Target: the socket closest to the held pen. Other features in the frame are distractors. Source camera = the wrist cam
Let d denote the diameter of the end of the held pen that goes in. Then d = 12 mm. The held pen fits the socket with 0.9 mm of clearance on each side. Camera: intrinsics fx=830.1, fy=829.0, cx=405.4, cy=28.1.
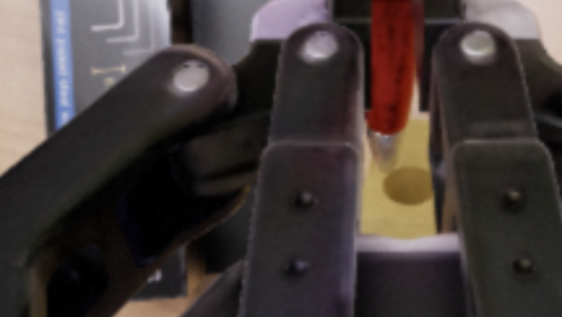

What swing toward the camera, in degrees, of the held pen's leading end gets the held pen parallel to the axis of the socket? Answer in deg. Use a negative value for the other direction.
2.0

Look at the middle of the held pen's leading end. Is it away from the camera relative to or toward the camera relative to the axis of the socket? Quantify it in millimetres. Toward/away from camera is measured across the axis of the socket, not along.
3 mm toward

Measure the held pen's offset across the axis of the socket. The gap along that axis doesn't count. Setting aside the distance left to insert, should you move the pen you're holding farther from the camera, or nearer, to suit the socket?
Farther
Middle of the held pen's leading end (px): [386, 169]
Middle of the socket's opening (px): [410, 185]
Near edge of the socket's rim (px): [410, 205]
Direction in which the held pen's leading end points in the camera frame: [-0.03, 0.83, 0.56]
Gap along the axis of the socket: 8 mm
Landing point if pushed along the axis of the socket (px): [386, 193]
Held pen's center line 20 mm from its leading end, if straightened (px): [386, 102]
